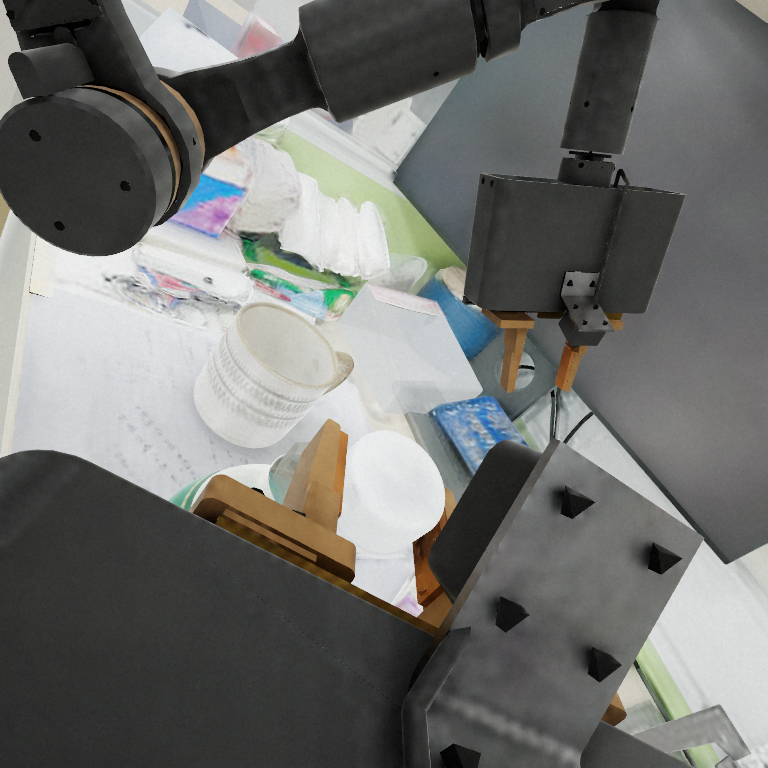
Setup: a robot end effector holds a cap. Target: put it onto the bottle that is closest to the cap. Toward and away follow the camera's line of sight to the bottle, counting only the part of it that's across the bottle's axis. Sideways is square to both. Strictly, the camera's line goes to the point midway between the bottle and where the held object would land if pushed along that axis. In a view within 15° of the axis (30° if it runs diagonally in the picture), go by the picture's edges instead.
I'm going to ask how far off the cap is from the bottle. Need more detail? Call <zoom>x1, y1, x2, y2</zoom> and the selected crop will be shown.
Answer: <zoom>170, 410, 500, 740</zoom>
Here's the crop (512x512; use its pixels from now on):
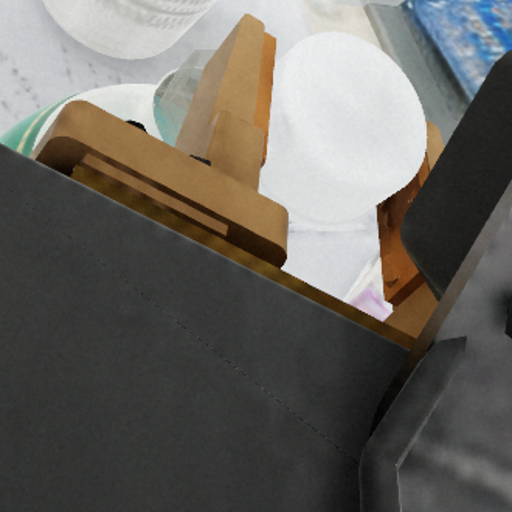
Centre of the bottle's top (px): (237, 100)
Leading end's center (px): (309, 144)
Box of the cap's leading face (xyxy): [233, 67, 379, 230]
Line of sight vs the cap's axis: 40°
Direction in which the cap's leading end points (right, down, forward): [-0.54, 0.53, 0.65]
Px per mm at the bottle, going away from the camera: 3.5
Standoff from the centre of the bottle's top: 8.6 mm
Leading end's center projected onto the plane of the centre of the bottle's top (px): (281, 169)
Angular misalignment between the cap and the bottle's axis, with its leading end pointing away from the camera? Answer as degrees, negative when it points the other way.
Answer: 11
